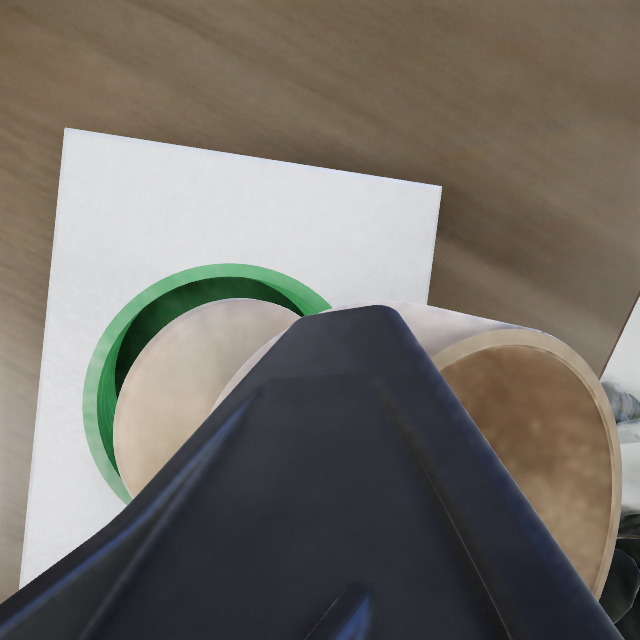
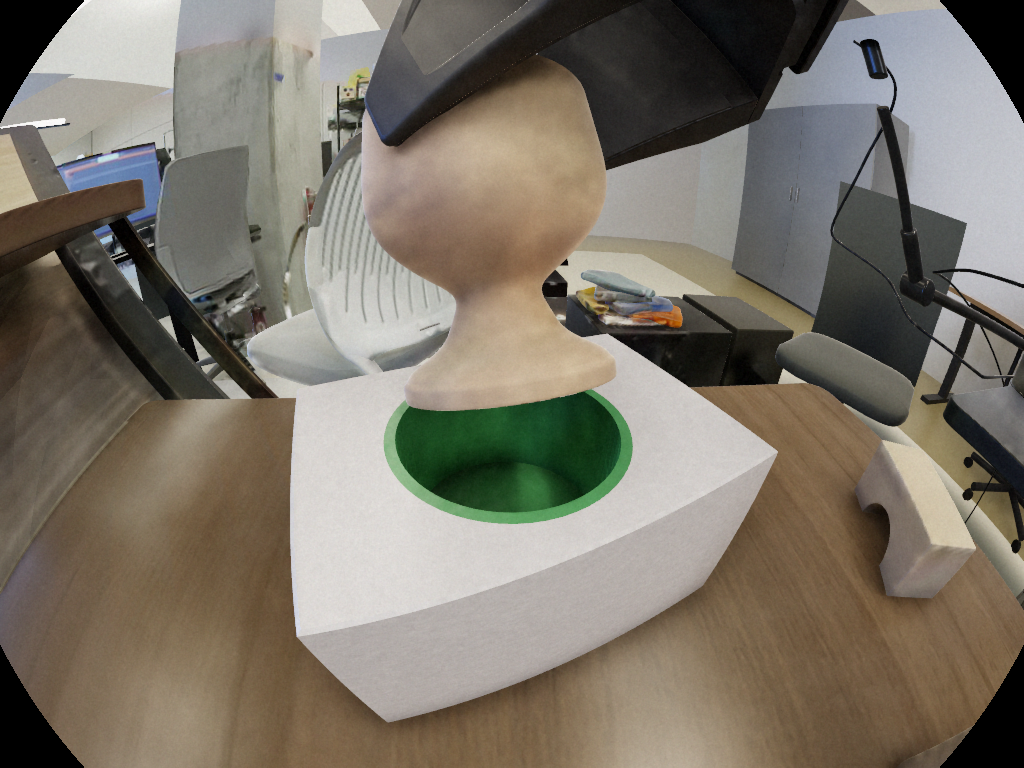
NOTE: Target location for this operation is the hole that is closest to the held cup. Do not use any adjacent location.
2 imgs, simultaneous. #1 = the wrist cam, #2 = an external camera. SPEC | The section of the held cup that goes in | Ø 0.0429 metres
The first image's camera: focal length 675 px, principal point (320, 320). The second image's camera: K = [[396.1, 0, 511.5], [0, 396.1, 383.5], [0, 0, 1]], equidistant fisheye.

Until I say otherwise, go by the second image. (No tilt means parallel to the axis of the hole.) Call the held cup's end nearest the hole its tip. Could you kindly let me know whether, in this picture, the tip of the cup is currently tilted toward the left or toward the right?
The tip is tilted toward the right.
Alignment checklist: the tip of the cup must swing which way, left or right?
left
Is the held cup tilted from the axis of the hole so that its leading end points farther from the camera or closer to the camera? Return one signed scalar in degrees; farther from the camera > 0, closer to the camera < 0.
-22
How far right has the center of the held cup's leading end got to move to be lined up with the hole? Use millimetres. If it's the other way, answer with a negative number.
-0.4
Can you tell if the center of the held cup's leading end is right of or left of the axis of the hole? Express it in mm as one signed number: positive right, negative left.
0.4
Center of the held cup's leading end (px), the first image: (232, 417)
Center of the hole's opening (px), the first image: (231, 404)
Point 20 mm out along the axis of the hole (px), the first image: (239, 429)
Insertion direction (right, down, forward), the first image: [-0.19, -0.08, 0.98]
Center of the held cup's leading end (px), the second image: (511, 386)
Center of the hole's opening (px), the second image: (508, 426)
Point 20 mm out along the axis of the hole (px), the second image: (510, 338)
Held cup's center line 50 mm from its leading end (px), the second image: (477, 144)
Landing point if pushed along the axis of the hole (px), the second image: (510, 427)
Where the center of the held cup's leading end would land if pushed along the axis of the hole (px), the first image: (229, 405)
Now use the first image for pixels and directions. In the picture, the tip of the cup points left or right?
left
